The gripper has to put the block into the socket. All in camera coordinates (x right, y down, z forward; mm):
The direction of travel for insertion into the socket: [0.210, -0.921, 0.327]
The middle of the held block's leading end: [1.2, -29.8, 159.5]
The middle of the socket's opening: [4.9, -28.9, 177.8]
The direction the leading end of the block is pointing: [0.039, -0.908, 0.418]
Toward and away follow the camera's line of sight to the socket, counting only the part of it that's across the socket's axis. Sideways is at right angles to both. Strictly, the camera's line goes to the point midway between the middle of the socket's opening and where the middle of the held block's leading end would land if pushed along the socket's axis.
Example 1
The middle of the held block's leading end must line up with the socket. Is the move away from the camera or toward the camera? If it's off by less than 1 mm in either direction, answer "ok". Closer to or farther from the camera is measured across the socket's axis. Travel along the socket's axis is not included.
Away

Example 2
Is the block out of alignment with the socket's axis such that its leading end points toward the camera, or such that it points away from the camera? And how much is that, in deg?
Away, 6°

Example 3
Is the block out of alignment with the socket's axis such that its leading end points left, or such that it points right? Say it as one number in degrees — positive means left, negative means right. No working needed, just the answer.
9

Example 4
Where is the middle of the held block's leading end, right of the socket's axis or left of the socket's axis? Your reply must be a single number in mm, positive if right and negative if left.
-4
